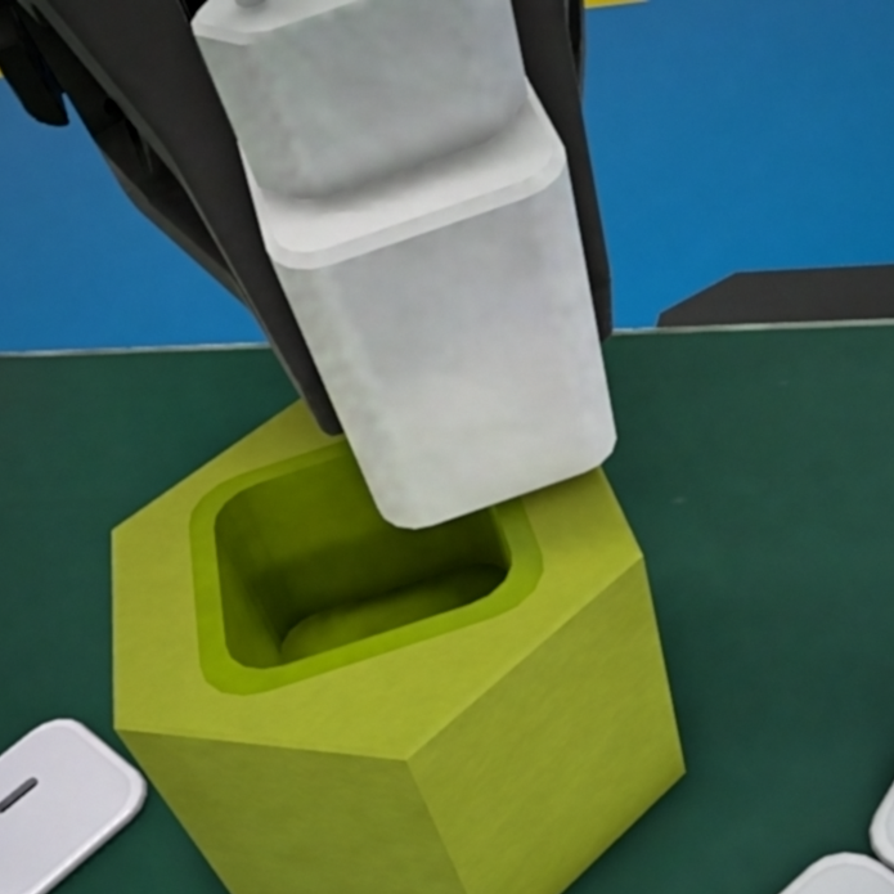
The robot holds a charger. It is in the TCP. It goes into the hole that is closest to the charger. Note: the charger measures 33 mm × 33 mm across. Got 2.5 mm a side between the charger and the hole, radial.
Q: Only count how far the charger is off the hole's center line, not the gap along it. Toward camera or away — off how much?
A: 11.0 mm away from the camera.
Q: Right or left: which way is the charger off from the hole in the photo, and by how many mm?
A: Right, 21.0 mm
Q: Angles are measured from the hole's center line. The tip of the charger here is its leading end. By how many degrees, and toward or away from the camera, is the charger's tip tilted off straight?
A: 9 degrees, away from the camera.
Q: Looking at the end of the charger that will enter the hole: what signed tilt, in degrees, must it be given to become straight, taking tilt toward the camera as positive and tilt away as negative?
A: 9°
